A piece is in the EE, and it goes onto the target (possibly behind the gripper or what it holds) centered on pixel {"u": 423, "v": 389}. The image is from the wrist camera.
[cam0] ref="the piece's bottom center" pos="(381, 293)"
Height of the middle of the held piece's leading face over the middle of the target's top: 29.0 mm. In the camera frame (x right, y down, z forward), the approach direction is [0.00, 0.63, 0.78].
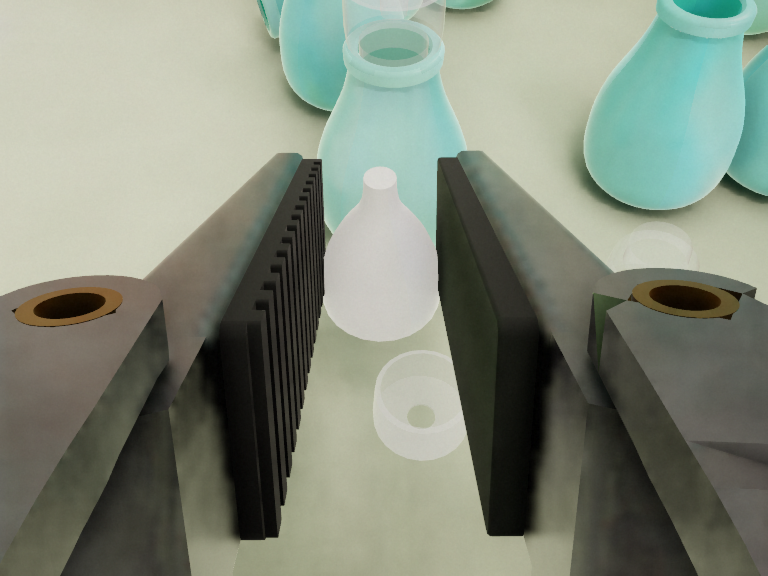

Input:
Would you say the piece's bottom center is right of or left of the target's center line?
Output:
Left

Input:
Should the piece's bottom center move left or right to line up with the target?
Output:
Right

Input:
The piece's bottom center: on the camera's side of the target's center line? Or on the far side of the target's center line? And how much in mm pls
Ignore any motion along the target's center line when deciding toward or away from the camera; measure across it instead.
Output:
Far side, 0.5 mm

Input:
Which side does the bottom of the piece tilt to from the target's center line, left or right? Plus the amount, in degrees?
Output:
0°

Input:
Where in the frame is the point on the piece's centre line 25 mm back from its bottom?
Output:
(380, 183)

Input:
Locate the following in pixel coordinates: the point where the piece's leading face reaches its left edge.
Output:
(322, 291)

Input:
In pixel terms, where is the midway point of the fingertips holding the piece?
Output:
(380, 223)

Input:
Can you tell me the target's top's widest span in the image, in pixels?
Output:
98 px

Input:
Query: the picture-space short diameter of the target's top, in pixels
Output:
84 px

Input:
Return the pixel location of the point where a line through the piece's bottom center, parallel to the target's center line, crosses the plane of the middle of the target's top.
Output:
(381, 385)

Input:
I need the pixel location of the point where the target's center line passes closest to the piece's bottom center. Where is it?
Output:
(430, 297)

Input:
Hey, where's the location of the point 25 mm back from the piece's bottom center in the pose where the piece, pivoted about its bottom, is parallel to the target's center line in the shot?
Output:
(380, 181)
